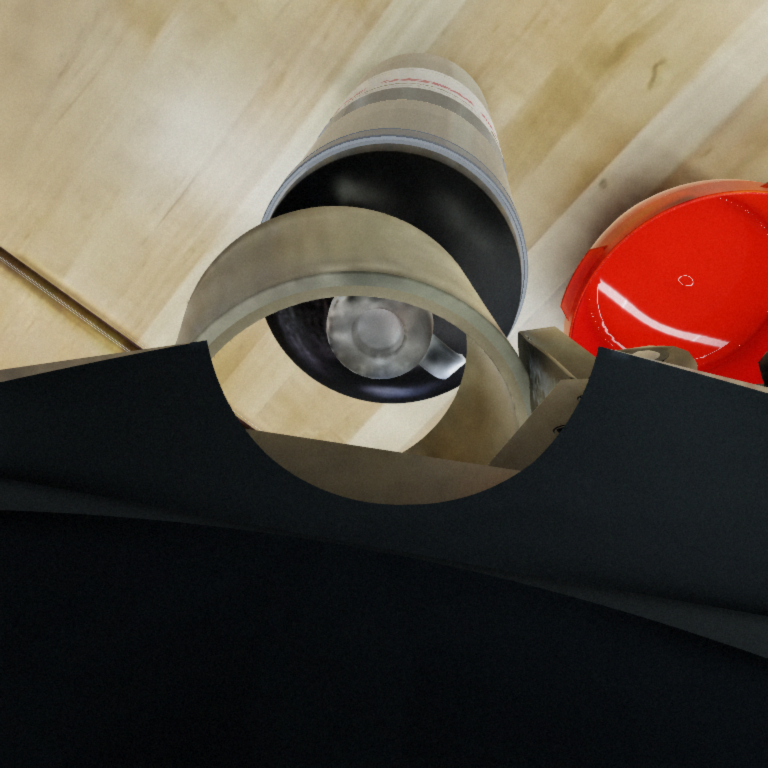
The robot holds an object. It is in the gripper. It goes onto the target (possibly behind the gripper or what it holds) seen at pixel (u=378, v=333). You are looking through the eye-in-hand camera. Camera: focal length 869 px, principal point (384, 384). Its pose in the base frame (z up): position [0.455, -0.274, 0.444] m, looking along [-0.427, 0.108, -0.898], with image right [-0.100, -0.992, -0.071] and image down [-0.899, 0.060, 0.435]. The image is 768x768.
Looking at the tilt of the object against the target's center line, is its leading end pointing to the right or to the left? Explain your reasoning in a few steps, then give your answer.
Leading end at (335, 355)
30 mm back along its center line: (345, 417)
If it were straight, that would be at (315, 422)
The difference has a component of 28.6 px to the right
At about 5.54 px/mm, that's 28.6 / 5.54 = 5.2 mm
Its rear end leans asin(5.2 / 30) = 10° that way, so its leading end points to the left
Answer: Left
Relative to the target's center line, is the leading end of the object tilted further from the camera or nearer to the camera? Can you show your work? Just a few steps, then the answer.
Leading end at (335, 355)
30 mm back along its center line: (345, 417)
If it were straight, that would be at (315, 422)
The difference has a component of 10.9 px nearer to the camera
At about 4.84 px/mm, that's 10.9 / 4.84 = 2.3 mm
Its rear end leans asin(2.3 / 30) = 4° that way, so its leading end points further from the camera
Answer: Further
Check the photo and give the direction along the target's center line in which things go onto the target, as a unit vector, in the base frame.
[0.00, 0.00, -1.00]
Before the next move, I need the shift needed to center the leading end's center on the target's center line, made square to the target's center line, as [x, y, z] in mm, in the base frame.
[-0.1, -8.4, 0.0]
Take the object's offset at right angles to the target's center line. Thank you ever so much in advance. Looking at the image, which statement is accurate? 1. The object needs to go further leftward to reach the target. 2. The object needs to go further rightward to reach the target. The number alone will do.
2
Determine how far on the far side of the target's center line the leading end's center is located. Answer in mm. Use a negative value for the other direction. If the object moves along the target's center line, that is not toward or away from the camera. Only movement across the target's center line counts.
2.7
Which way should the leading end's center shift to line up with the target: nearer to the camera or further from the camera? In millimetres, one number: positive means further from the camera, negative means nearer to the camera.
-2.7
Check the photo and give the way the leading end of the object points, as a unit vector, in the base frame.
[-0.01, 0.19, -0.98]
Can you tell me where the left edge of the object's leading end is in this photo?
(181, 326)
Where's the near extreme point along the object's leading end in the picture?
(368, 207)
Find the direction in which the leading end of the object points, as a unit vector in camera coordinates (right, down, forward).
[-0.11, -0.40, 0.91]
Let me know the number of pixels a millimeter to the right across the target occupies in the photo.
4.5
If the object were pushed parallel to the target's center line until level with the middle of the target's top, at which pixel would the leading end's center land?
(341, 335)
